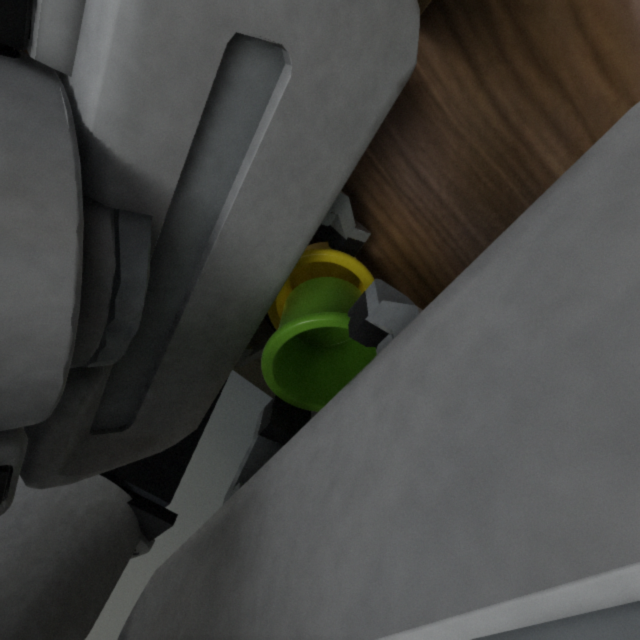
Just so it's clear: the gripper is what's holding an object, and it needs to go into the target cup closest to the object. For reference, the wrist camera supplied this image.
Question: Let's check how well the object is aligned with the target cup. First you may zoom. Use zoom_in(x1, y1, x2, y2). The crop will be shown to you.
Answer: zoom_in(220, 200, 430, 410)
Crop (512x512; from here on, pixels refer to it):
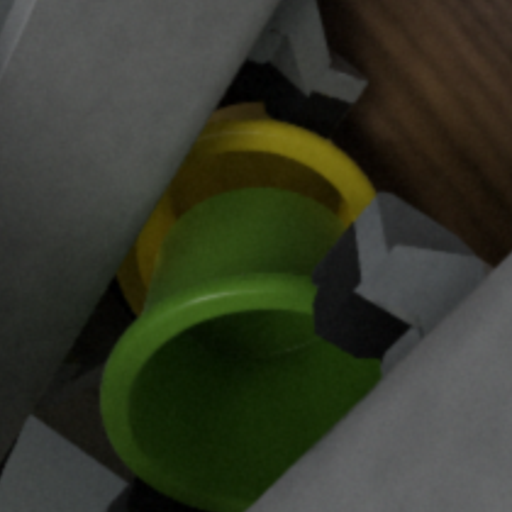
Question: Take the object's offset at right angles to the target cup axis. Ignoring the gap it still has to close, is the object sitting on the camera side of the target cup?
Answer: No
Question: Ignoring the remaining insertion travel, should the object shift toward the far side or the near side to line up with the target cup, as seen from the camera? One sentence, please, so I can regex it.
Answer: It should shift toward the near side.
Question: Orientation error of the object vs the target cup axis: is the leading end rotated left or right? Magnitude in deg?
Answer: 4 degrees left
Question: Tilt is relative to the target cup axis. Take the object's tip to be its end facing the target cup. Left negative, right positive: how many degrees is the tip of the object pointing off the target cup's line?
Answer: -4°
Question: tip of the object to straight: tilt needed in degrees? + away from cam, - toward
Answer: +7°
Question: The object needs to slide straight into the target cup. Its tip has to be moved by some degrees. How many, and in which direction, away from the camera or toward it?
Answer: 7 degrees, away from the camera.
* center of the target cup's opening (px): (248, 259)
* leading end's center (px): (257, 276)
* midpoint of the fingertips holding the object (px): (262, 388)
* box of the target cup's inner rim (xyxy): [137, 151, 362, 352]
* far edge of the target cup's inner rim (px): (241, 353)
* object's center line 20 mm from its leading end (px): (261, 344)
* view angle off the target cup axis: 27 degrees
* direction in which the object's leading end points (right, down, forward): [-0.01, -0.60, 0.80]
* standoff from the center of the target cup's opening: 5.1 mm
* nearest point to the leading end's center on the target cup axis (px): (247, 271)
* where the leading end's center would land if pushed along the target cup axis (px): (258, 264)
